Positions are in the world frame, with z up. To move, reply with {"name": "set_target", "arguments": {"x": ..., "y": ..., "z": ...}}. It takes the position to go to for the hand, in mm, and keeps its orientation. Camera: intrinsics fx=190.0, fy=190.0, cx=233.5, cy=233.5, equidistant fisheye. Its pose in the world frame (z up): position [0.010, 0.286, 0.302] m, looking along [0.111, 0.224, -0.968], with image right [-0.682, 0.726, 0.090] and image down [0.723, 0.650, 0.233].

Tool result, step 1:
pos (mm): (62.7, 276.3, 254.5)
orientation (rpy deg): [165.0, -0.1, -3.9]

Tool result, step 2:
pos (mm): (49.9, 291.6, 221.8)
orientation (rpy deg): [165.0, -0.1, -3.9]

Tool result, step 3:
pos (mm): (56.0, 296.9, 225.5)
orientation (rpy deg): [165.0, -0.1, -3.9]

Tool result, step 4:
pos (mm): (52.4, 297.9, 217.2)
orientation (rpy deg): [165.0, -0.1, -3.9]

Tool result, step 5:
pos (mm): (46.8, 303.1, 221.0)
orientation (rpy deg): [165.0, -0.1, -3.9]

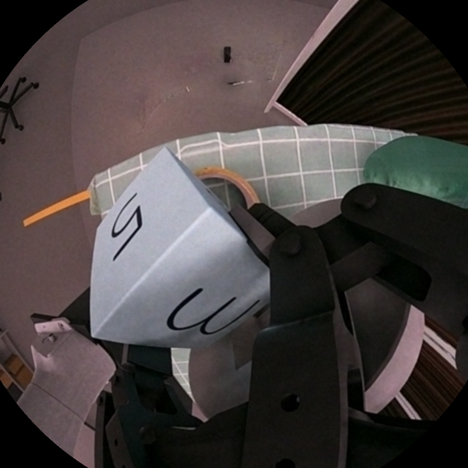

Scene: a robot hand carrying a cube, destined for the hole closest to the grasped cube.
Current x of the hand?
46.8 mm
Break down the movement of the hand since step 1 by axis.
(-15.9, 26.8, -33.5)
